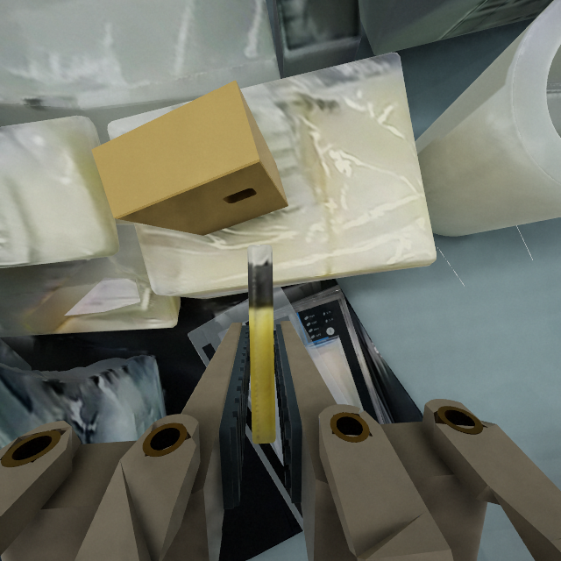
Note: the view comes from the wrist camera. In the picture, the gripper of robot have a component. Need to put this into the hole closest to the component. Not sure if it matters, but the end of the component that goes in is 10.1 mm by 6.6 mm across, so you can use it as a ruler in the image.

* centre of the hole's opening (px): (240, 196)
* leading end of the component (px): (259, 244)
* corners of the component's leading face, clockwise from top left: (247, 244), (272, 244), (271, 245), (248, 245)
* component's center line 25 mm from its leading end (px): (261, 306)
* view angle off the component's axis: 86°
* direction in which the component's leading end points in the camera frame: [-0.02, -1.00, -0.07]
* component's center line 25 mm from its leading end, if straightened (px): (277, 303)
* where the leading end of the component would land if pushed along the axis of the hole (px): (243, 192)
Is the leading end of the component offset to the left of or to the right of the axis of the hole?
right
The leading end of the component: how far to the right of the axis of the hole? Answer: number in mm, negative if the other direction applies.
+1.9
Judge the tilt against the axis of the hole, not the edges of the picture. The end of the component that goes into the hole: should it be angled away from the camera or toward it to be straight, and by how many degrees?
Away from the camera, 3°
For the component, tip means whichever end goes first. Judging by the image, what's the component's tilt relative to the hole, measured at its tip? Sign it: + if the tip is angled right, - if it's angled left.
16°
